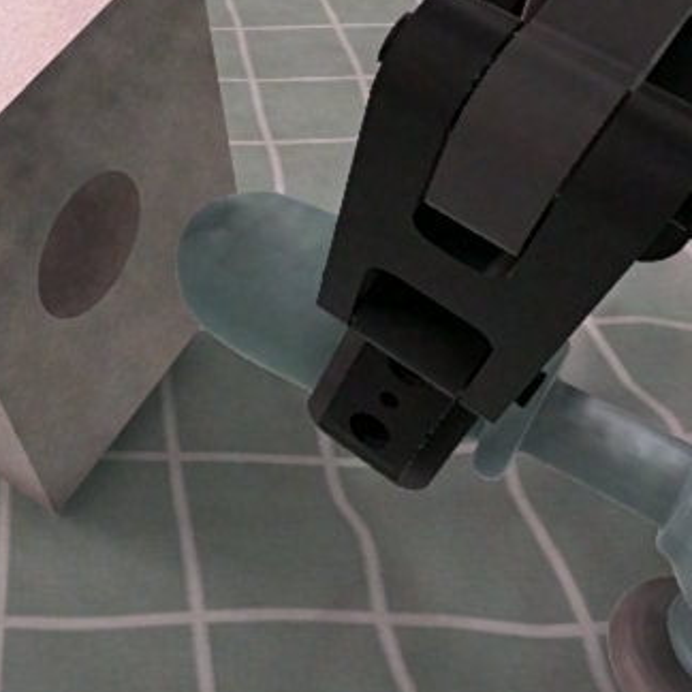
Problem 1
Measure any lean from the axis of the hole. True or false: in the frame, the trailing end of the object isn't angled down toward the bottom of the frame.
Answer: False
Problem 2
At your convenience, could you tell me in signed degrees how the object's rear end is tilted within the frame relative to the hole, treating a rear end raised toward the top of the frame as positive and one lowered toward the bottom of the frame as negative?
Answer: -5°
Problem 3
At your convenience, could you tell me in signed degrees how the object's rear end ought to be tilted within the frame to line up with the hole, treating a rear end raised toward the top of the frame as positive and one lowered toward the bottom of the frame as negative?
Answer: +5°
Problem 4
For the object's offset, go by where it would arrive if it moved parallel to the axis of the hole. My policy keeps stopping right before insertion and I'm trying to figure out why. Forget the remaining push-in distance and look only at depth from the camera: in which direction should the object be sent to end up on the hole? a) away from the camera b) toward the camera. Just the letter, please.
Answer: b
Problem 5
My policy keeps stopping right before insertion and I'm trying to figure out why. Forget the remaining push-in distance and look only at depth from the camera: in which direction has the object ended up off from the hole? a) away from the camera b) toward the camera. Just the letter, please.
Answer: a
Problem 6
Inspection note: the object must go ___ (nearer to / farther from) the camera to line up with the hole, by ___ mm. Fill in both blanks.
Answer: Nearer to, 7.7 mm
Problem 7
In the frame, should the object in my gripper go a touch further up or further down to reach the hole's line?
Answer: down
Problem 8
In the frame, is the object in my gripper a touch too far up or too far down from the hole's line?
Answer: up
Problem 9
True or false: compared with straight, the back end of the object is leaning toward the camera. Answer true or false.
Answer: false
